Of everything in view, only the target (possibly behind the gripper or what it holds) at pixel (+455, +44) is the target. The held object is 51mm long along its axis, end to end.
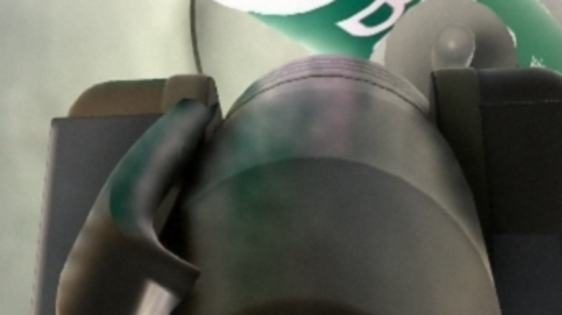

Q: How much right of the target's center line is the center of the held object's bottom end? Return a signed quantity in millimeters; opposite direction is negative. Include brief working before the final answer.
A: Leading end at [332, 174], target at [455, 44]
Gap along the axis ≈ 23.0 mm
Pushed straight on, it lands at [342, 116]
Its miss has a component of 112.9 px left
Scale that way ≈ 15.68 px/mm
Offset = 112.9 / 15.68 = 7.2 mm
=> -7.2

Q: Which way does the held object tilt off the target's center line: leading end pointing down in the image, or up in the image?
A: Down

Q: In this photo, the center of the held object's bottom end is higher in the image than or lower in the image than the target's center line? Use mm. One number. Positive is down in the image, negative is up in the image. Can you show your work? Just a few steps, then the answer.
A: Leading end at [332, 174], target at [455, 44]
Gap along the axis ≈ 23.0 mm
Pushed straight on, it lands at [342, 116]
Its miss has a component of 73.2 px down in the image
Scale that way ≈ 15.55 px/mm
Offset = 73.2 / 15.55 = 4.7 mm
=> 4.7

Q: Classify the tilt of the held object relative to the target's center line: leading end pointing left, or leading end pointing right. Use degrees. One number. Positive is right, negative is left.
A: -1

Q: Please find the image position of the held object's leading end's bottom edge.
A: [331, 295]

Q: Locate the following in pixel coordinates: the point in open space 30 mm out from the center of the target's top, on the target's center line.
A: [483, 99]

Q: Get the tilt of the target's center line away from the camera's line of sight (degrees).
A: 5°

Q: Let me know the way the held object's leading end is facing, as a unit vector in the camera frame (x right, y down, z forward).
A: [0.08, 0.01, 1.00]
